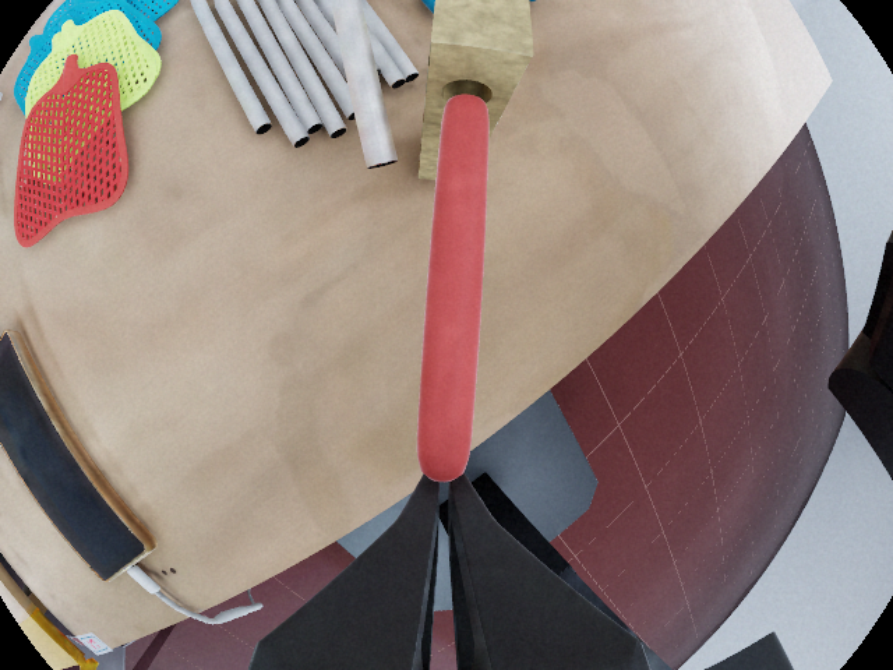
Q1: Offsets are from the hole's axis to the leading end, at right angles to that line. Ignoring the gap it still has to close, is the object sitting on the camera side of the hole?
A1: Yes
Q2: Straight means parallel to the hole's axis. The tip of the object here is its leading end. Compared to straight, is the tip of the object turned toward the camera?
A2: No
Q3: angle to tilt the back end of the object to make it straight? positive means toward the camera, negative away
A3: -4°
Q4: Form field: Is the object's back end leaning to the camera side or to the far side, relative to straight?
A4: The back end leans 4° to the camera side.
